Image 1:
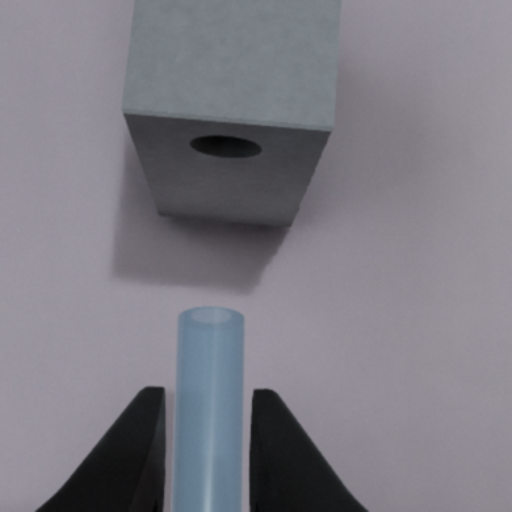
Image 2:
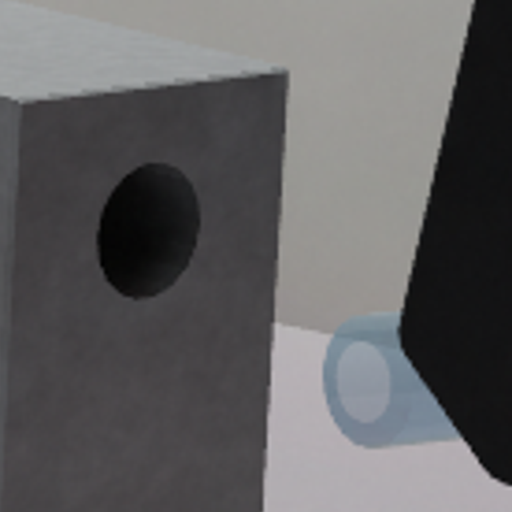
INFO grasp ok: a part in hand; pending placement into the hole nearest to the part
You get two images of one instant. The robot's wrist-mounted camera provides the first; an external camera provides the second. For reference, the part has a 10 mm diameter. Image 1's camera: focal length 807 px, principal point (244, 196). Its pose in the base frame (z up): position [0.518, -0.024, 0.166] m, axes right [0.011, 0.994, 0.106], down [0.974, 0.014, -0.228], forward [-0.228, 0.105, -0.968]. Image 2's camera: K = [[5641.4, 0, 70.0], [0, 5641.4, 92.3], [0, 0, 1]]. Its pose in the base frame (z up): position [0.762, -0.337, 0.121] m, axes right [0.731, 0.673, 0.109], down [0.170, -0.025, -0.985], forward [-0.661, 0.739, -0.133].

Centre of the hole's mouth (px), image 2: (149, 230)
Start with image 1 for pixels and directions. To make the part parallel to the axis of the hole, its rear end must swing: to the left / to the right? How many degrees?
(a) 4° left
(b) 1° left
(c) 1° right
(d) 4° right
a
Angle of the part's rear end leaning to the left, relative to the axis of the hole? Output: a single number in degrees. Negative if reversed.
-4
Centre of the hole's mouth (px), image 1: (225, 147)
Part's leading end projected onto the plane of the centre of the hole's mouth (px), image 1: (225, 160)
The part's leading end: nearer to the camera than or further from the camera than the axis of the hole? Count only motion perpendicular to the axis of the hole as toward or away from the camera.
Further
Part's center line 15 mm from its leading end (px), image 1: (208, 418)
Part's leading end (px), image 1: (211, 315)
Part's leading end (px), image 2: (363, 382)
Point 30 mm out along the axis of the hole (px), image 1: (206, 355)
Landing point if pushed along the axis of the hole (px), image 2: (143, 316)
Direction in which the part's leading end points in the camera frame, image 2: [-0.70, 0.11, 0.70]
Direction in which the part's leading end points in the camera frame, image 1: [0.00, -0.87, 0.50]
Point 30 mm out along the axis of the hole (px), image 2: (428, 309)
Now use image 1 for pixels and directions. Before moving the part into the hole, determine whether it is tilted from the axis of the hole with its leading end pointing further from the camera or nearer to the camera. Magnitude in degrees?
16° further
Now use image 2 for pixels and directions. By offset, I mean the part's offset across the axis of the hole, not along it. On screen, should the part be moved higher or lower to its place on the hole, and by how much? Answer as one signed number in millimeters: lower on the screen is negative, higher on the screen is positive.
+6.4 mm
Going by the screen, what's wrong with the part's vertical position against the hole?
It's low
